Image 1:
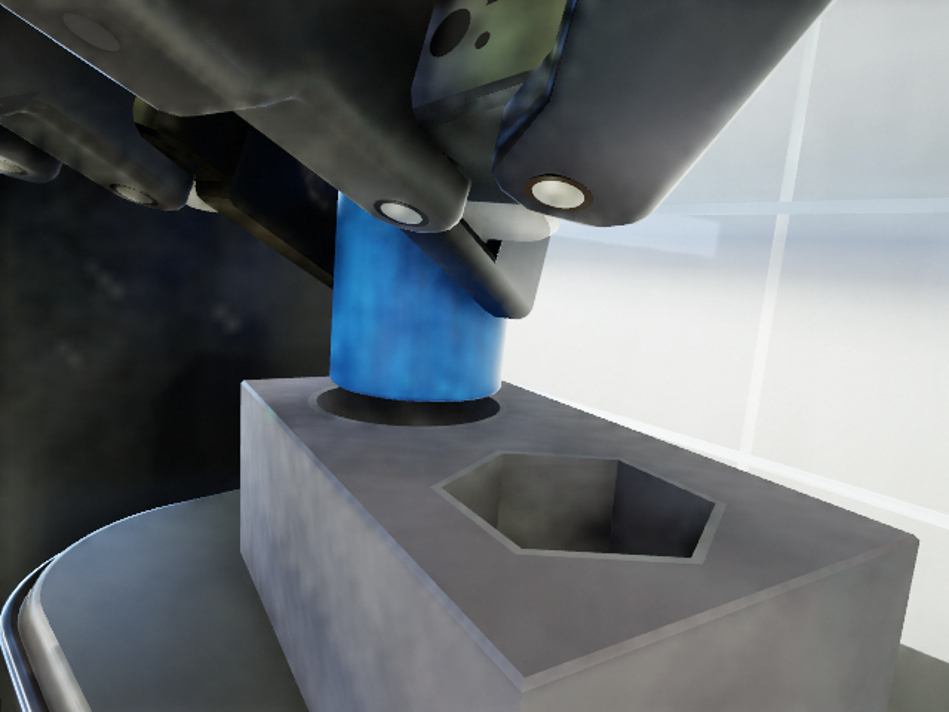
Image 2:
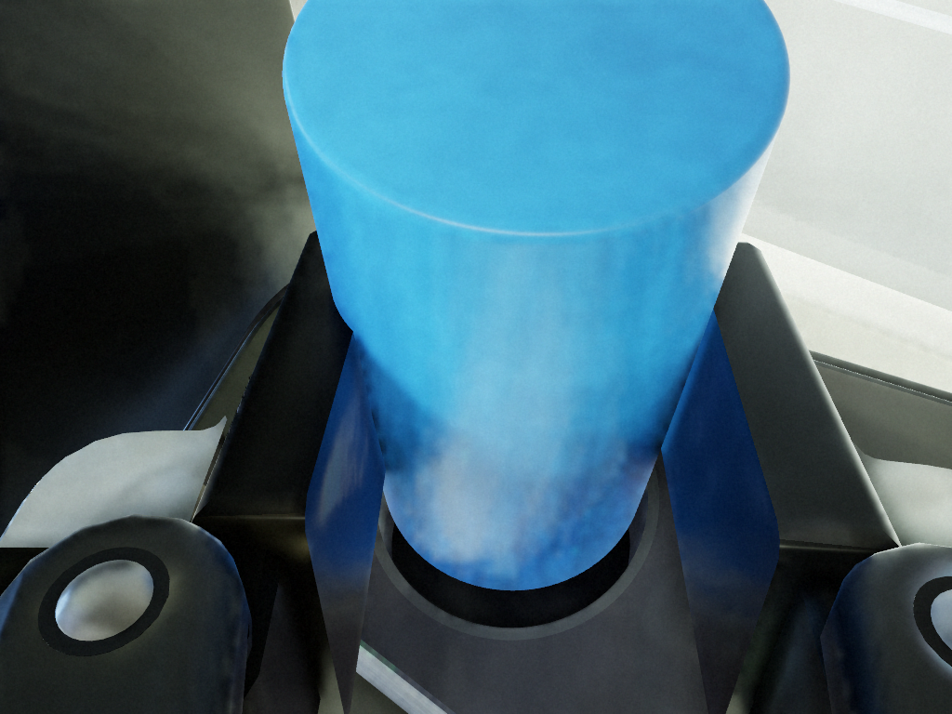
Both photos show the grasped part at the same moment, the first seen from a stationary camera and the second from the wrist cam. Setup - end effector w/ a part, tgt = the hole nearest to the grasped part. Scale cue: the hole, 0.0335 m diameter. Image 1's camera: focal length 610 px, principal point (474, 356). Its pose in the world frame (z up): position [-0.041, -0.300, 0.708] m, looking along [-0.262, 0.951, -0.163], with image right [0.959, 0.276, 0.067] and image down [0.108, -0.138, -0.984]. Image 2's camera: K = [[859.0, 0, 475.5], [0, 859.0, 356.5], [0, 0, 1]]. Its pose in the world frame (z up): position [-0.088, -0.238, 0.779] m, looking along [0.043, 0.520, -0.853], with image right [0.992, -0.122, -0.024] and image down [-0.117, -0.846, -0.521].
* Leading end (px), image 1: (416, 382)
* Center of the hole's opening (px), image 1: (409, 401)
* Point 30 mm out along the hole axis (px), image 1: (418, 235)
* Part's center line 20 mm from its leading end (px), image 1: (423, 274)
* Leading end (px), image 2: (512, 464)
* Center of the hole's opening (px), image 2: (512, 490)
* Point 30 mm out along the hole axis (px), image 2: (516, 364)
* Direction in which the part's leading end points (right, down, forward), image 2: [0.01, 0.53, 0.85]
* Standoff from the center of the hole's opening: 3.2 mm
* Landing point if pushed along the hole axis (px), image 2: (512, 474)
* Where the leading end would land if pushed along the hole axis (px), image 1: (415, 399)
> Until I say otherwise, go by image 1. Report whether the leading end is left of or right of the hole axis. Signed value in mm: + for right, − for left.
1.0
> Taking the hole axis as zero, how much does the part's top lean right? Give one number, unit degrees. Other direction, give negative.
1
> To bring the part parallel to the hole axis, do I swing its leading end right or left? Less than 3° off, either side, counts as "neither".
neither
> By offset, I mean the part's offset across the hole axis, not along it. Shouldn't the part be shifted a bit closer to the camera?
Yes
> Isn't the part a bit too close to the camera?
No
